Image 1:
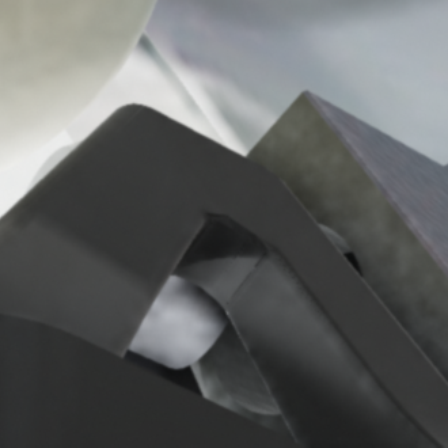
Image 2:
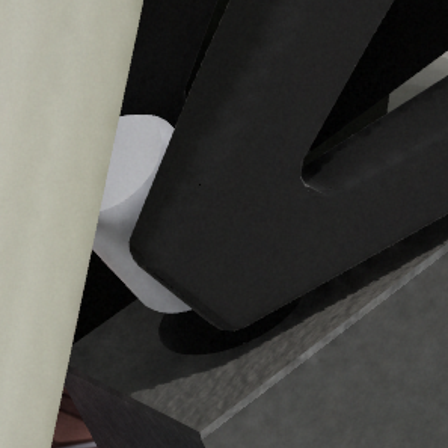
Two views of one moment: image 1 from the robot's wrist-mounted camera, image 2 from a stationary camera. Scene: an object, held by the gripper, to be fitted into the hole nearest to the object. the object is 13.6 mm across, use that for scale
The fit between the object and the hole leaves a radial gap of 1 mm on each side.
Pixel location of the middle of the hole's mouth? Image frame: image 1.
[284, 315]

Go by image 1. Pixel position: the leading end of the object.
[202, 283]

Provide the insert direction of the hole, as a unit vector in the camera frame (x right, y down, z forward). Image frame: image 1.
[0.68, 0.40, 0.62]

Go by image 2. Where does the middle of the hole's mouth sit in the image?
[231, 306]

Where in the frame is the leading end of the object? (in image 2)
[193, 253]

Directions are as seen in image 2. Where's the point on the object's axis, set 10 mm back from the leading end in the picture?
[136, 191]

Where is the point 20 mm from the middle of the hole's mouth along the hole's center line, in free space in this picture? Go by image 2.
[151, 133]

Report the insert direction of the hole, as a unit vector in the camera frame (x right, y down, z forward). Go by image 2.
[0.31, 0.79, 0.52]

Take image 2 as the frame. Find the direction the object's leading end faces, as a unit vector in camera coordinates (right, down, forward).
[0.42, 0.53, 0.74]

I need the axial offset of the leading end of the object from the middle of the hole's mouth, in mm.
7.8 mm

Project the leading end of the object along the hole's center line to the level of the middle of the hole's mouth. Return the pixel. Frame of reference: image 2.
[224, 319]

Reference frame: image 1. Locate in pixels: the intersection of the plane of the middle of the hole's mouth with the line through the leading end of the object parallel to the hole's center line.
[265, 309]

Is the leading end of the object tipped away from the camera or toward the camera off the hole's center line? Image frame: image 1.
Toward

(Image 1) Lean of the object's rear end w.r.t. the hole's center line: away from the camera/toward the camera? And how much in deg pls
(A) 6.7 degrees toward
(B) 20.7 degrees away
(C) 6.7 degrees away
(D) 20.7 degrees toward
B

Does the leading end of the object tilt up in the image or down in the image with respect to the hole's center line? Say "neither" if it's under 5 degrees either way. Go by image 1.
neither

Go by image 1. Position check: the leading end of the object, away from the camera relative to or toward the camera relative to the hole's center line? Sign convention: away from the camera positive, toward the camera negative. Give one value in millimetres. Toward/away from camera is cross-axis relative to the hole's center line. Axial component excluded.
+2.0

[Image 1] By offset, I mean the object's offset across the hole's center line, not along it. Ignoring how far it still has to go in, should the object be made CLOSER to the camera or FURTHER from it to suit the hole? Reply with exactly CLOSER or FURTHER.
CLOSER
